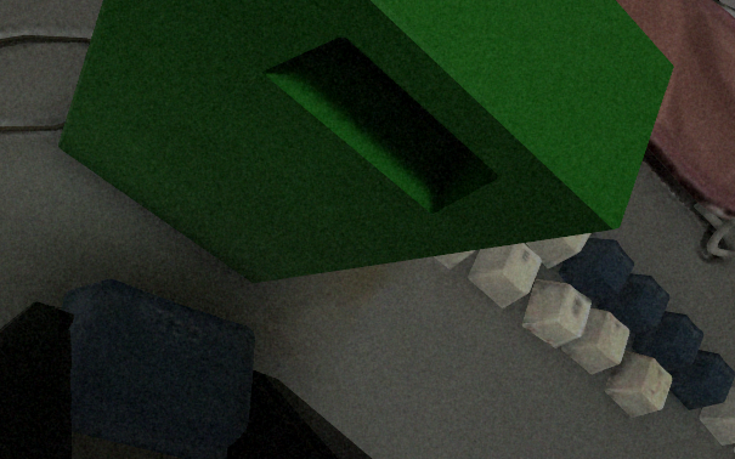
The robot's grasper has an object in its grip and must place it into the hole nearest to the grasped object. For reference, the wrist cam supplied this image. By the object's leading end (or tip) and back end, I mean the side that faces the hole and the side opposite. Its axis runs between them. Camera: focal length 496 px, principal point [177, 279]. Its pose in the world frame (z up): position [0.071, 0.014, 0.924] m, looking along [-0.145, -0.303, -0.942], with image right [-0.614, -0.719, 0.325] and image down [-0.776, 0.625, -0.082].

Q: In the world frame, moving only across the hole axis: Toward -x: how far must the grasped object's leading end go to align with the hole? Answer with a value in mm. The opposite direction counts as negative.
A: 6

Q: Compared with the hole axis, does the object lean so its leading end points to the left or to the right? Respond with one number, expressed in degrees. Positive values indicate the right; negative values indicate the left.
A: -19

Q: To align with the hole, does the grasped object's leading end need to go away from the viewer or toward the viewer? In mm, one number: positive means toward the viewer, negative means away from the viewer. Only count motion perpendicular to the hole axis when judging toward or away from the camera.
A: 15

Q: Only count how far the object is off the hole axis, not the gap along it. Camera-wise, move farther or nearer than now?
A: Nearer

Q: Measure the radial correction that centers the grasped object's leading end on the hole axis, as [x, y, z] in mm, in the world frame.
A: [-6.5, -2.1, 18.9]

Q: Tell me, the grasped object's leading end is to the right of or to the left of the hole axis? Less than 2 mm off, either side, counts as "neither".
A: left

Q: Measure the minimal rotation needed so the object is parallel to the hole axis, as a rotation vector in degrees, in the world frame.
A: [-18, -6, -14]

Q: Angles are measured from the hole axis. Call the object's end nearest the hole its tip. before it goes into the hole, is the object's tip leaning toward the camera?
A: no

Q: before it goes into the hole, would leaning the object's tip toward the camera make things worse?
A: no

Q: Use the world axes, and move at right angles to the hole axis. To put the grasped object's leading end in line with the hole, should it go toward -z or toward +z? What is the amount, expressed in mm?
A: +z, 19 mm
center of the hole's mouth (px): [385, 130]
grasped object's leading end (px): [171, 309]
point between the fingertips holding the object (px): [164, 355]
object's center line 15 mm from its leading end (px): [151, 417]
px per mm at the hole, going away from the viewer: 5.8
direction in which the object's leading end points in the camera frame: [0.16, -0.87, 0.47]
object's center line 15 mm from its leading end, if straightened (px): [115, 406]
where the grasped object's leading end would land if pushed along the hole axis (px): [264, 148]
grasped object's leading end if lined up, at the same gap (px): [279, 338]
